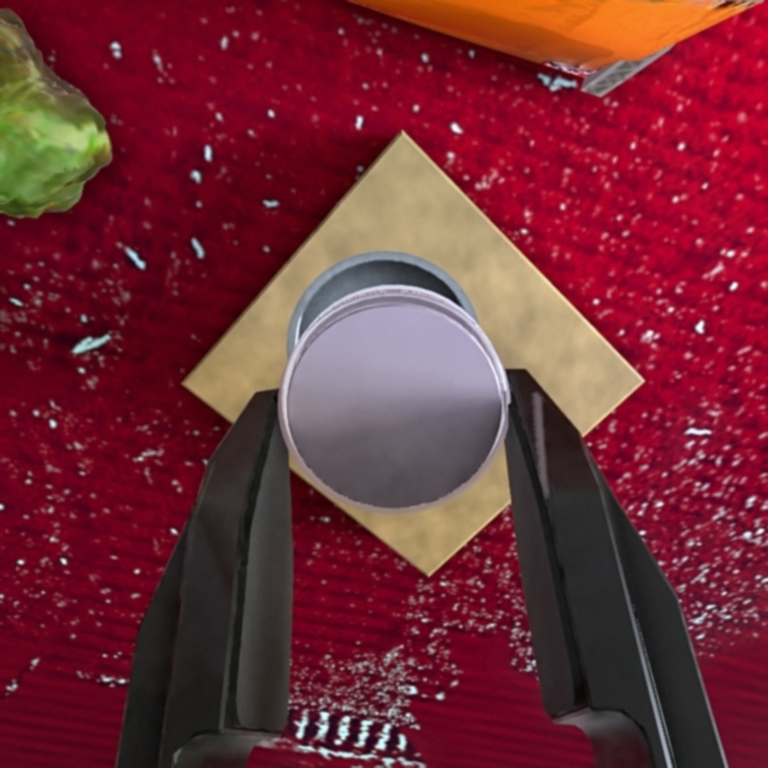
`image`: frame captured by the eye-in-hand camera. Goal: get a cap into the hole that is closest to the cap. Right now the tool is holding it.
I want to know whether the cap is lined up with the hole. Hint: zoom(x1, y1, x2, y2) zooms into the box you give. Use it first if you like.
zoom(220, 200, 560, 540)
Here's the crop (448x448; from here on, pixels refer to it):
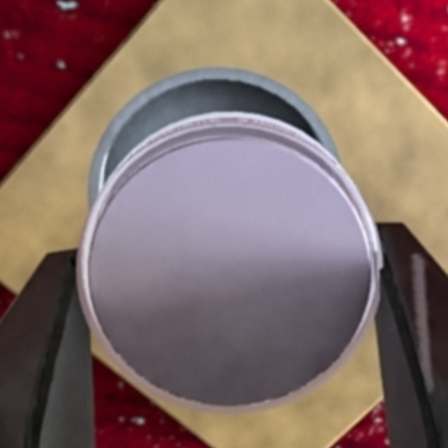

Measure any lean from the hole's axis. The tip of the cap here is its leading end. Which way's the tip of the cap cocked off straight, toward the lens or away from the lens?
Away

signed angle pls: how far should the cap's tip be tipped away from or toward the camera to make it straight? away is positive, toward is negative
-3°

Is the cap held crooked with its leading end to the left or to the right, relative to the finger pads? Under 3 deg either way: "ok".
ok

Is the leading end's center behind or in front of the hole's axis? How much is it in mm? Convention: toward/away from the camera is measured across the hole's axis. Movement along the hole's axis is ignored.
In front, 0.4 mm

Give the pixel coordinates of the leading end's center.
[229, 248]

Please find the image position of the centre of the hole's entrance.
[216, 197]

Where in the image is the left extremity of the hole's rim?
[101, 217]

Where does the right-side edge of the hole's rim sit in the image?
[332, 178]

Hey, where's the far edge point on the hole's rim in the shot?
[234, 304]

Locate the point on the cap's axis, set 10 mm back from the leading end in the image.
[229, 270]

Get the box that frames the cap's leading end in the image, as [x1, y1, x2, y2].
[92, 110, 365, 372]

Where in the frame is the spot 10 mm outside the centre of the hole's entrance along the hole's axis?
[219, 214]

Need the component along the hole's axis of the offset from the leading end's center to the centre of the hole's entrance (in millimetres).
28.4 mm

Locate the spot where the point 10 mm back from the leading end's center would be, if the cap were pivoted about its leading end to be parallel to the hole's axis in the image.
[233, 273]

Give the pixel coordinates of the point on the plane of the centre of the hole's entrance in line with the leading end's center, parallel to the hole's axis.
[219, 195]
